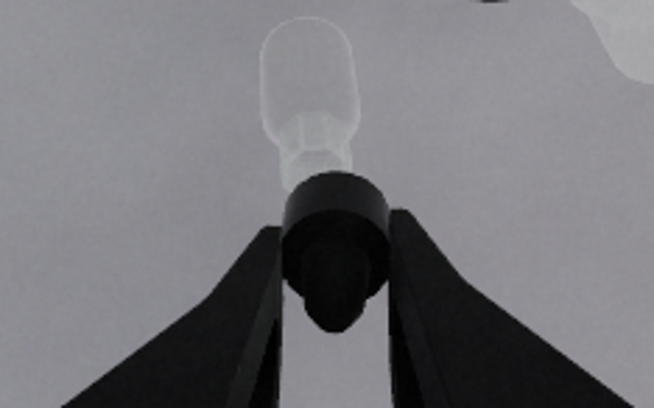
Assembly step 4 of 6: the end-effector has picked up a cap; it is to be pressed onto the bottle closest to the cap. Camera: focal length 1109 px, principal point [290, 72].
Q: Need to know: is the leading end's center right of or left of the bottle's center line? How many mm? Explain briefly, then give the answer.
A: Leading end at [336, 218], bottle at [317, 173]
Gap along the axis ≈ 16.3 mm
Pushed straight on, it lands at [330, 162]
Its miss has a component of 14.3 px right
Scale that way ≈ 5.43 px/mm
Offset = 14.3 / 5.43 = 2.6 mm
Answer: 2.6 mm right
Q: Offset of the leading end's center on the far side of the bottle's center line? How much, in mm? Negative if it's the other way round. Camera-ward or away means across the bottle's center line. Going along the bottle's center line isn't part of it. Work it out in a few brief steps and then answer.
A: Leading end at [336, 218], bottle at [317, 173]
Gap along the axis ≈ 16.3 mm
Pushed straight on, it lands at [330, 162]
Its miss has a component of 10.0 px closer to the camera
Scale that way ≈ 4.38 px/mm
Offset = 10.0 / 4.38 = 2.3 mm
Answer: -2.3
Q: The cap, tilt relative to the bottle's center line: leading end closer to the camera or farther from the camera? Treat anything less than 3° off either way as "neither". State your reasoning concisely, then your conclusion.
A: Leading end at [336, 218]
20 mm back along its center line: [336, 283]
If it were straight, that would be at [345, 299]
The difference has a component of 15.2 px closer to the camera
At about 4.83 px/mm, that's 15.2 / 4.83 = 3.1 mm
Its tail end leans asin(3.1 / 20) = 9° that way, so its leading end points farther from the camera
Answer: Farther
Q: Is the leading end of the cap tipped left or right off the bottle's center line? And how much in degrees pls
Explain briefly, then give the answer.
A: Leading end at [336, 218]
20 mm back along its center line: [336, 283]
If it were straight, that would be at [345, 299]
The difference has a component of 7.4 px left
At about 6.45 px/mm, that's 7.4 / 6.45 = 1.1 mm
Its tail end leans asin(1.1 / 20) = 3° that way, so its leading end points right
Answer: 3° right
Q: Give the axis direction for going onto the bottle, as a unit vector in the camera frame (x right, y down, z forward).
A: [-0.03, -0.52, 0.85]
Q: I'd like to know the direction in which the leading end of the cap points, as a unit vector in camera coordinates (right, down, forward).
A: [0.04, -0.39, 0.92]
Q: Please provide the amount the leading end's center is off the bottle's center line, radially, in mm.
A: 3.5
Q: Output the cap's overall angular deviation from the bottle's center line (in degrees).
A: 10
